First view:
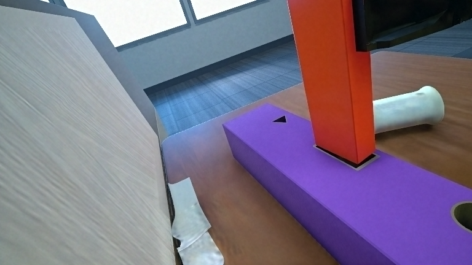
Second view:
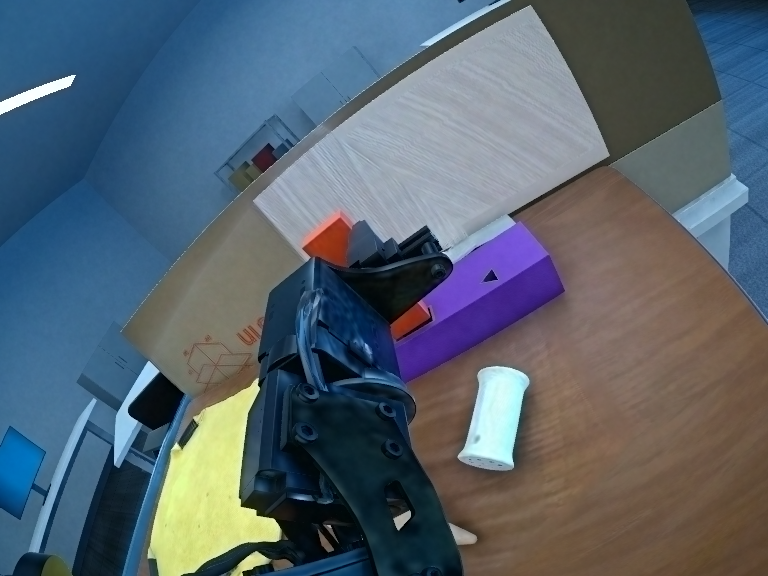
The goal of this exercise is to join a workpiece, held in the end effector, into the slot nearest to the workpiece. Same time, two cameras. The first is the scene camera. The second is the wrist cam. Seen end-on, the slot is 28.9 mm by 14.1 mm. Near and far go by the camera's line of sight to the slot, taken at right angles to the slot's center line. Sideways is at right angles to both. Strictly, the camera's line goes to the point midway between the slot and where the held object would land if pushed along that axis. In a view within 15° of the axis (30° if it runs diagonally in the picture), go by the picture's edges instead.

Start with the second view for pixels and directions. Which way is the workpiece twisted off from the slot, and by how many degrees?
Counterclockwise, 3°
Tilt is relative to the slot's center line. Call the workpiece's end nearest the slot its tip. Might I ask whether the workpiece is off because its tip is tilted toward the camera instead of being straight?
Yes
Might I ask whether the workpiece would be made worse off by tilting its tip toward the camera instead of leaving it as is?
Yes
